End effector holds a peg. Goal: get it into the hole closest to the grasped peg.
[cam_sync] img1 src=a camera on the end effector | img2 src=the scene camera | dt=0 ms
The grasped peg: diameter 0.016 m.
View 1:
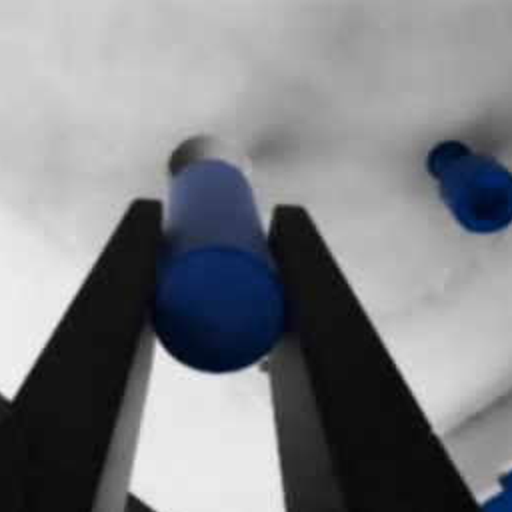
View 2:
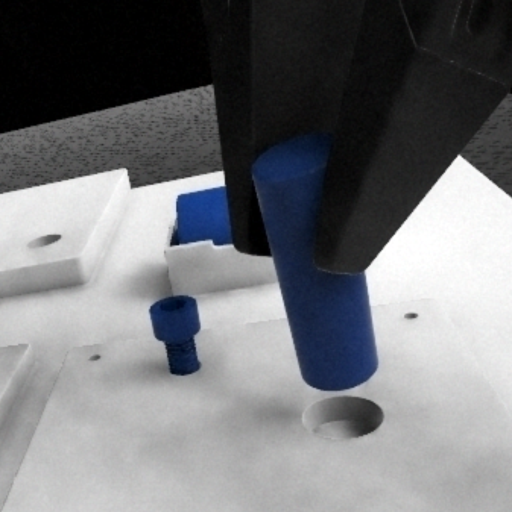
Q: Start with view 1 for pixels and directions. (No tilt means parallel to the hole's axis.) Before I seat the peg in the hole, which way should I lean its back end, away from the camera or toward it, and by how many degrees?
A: Away from the camera, by 12 degrees.

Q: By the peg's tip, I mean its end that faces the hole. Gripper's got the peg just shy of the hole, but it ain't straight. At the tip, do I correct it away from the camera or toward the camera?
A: Toward
